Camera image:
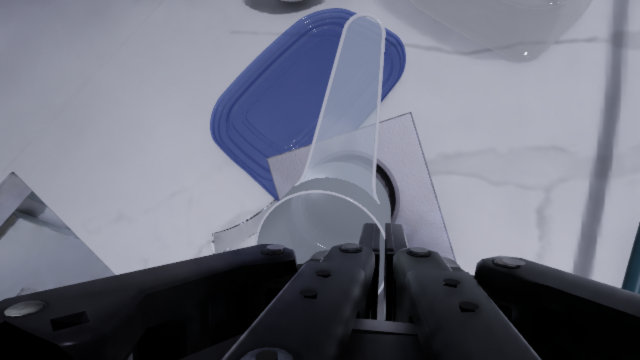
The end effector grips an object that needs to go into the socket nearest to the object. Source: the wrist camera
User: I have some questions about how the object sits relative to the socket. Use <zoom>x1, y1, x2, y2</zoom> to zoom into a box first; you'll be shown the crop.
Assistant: <zoom>240, 110, 440, 310</zoom>
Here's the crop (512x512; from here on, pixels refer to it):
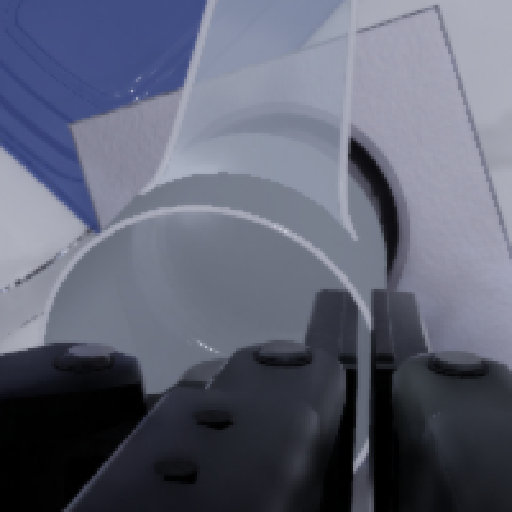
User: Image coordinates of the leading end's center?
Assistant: (257, 253)
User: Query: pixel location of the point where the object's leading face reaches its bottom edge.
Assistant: (260, 366)
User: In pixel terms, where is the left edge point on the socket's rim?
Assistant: (165, 228)
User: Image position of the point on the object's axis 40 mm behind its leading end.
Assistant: (216, 350)
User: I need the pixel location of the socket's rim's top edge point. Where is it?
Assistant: (279, 112)
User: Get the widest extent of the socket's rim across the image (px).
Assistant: 236 px
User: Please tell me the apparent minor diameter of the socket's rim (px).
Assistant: 230 px
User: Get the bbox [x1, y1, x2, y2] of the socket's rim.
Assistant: [165, 112, 398, 346]
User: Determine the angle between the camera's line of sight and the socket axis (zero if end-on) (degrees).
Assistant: 10 deg
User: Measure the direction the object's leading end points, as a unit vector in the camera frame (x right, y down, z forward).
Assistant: [0.19, -0.27, 0.94]
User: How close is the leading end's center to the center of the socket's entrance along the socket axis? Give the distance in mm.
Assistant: Hard to tell when looking along the axis: probably 8 to 29 mm. A look from the side would help.
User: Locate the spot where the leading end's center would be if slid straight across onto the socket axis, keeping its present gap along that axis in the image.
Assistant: (263, 244)
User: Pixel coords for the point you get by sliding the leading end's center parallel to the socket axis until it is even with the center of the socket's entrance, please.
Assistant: (273, 238)
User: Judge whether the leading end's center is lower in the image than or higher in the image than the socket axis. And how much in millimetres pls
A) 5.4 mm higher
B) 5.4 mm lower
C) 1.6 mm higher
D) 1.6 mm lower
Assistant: D
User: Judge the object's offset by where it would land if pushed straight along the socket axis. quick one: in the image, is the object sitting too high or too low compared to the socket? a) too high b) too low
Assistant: b
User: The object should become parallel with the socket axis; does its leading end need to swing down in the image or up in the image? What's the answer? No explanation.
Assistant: Down
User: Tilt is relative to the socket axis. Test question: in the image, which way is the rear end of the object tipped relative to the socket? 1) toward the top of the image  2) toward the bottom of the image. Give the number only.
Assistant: 2
